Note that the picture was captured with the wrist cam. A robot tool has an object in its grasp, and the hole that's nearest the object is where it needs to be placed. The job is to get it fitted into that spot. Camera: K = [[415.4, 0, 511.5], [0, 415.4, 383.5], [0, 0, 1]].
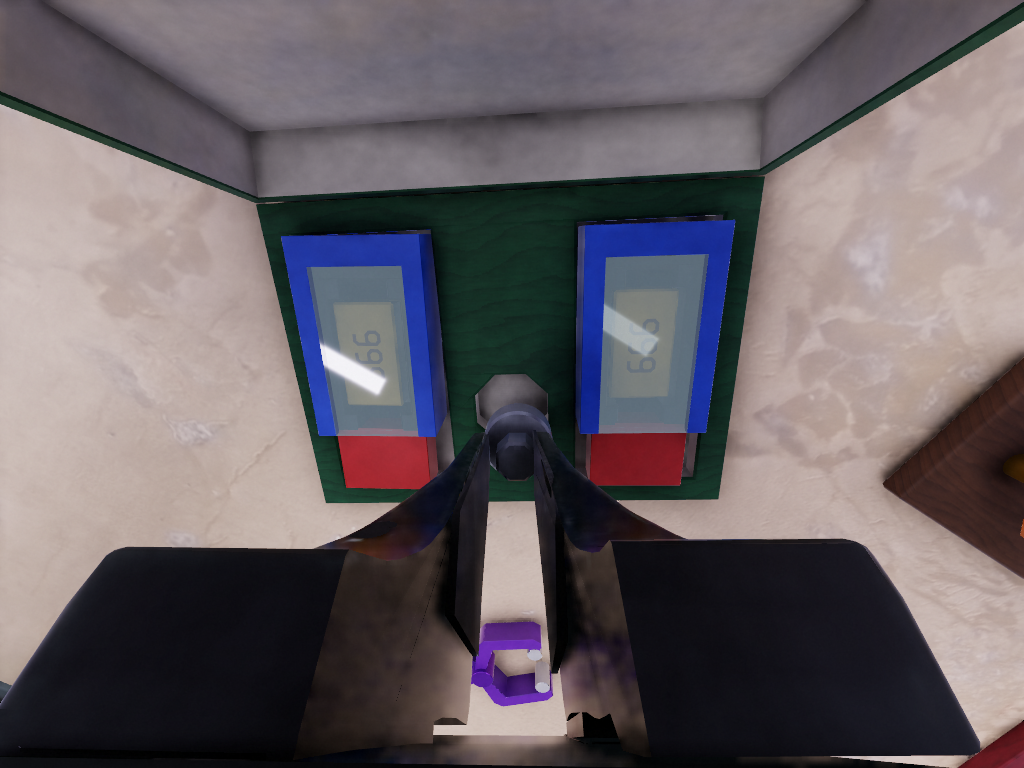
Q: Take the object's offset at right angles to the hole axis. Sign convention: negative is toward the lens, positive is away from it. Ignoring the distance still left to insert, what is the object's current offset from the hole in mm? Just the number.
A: 8.1

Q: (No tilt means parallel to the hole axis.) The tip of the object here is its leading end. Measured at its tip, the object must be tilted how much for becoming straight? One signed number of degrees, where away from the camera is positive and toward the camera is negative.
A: -7°

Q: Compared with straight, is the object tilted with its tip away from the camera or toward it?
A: It's tilted with its tip away from the camera.

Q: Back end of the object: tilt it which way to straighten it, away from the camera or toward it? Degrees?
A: Away from the camera, 7°

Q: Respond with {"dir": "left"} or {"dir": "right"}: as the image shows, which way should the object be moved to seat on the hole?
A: {"dir": "left"}

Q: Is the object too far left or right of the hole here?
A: right

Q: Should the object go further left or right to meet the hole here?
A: left
